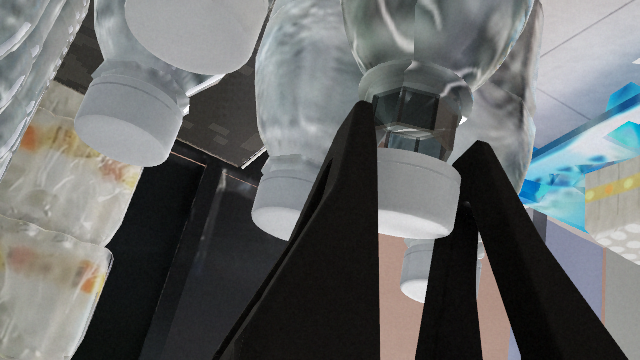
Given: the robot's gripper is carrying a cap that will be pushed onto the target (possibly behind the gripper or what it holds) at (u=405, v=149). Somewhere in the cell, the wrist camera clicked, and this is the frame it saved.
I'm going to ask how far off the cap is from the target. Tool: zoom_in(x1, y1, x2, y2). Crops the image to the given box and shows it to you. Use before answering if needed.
zoom_in(330, 70, 540, 280)
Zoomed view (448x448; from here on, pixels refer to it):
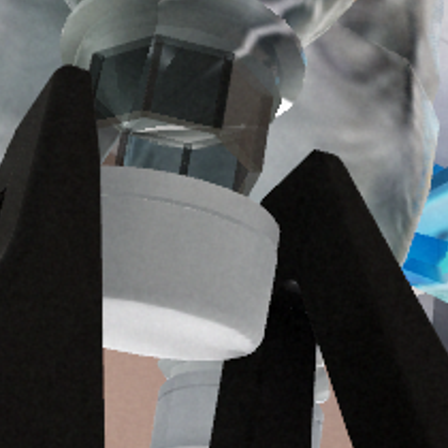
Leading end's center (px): (154, 209)
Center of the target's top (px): (161, 168)
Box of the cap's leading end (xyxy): [32, 163, 280, 249]
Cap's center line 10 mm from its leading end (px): (139, 293)
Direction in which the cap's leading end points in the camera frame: [0.20, -0.94, 0.26]
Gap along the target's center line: 6.6 mm
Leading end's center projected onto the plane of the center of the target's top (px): (163, 161)
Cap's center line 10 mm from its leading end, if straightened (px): (139, 286)

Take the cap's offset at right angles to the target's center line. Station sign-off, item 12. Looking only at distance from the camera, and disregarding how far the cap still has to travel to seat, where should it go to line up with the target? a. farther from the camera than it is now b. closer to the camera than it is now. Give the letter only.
a

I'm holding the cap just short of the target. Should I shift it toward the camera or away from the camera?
I should shift it away from the camera.

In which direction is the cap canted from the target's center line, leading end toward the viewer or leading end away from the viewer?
Toward
